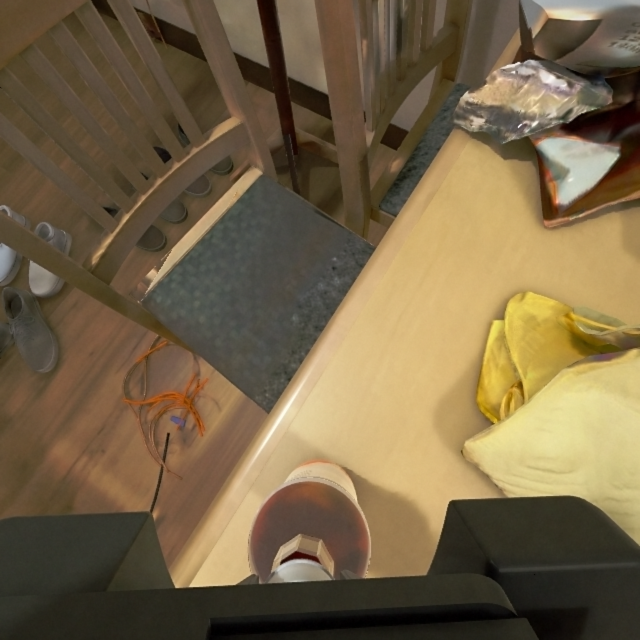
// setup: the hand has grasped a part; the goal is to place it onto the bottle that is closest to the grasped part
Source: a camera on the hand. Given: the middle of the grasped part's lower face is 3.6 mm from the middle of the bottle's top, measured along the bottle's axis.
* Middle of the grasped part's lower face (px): (299, 607)
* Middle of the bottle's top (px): (299, 583)
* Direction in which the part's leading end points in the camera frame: [-0.05, 0.32, 0.95]
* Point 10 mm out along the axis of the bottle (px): (297, 594)
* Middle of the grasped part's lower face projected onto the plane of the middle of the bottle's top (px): (300, 603)
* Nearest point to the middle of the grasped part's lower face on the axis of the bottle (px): (298, 587)
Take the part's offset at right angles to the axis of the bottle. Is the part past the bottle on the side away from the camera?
Yes
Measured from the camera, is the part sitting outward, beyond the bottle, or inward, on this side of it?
Outward
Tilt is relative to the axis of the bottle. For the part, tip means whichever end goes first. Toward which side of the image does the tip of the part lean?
Left
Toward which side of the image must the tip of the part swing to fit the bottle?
Right
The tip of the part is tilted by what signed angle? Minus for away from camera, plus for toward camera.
-3°
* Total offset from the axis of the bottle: 6.5 mm
